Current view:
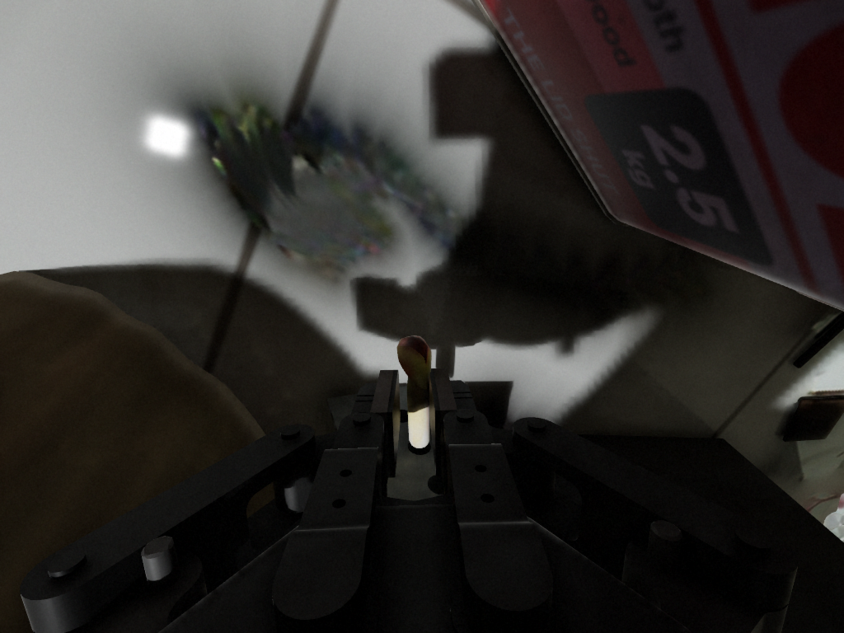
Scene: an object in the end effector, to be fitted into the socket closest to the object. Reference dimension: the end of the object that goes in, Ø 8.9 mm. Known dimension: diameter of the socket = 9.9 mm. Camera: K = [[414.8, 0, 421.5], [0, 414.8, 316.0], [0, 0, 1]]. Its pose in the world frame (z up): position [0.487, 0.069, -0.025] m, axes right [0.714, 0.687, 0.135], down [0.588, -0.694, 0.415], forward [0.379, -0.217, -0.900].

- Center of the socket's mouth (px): [419, 446]
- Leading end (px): [419, 441]
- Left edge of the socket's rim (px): [407, 445]
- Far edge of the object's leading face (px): [420, 433]
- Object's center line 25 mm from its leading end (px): [418, 400]
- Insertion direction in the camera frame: [-0.08, 0.91, 0.41]
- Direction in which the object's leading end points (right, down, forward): [0.02, 0.82, 0.58]
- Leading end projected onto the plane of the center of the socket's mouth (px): [419, 445]
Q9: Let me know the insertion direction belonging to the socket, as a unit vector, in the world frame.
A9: [0.63, -0.78, 0.00]
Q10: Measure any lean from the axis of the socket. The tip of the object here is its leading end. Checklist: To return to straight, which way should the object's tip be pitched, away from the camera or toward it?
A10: The tip should be pitched 12° toward the camera.
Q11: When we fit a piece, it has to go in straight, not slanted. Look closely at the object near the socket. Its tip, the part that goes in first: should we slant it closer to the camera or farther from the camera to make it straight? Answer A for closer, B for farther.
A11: A
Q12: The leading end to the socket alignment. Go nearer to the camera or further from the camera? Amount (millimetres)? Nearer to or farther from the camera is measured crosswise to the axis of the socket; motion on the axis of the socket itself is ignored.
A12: Nearer, 0.6 mm
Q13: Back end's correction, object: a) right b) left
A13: a
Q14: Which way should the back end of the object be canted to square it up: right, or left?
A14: It should be canted right.
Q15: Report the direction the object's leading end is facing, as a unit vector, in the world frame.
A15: [0.71, -0.68, -0.18]
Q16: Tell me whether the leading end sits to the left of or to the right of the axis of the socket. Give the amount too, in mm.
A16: Left, 0.1 mm
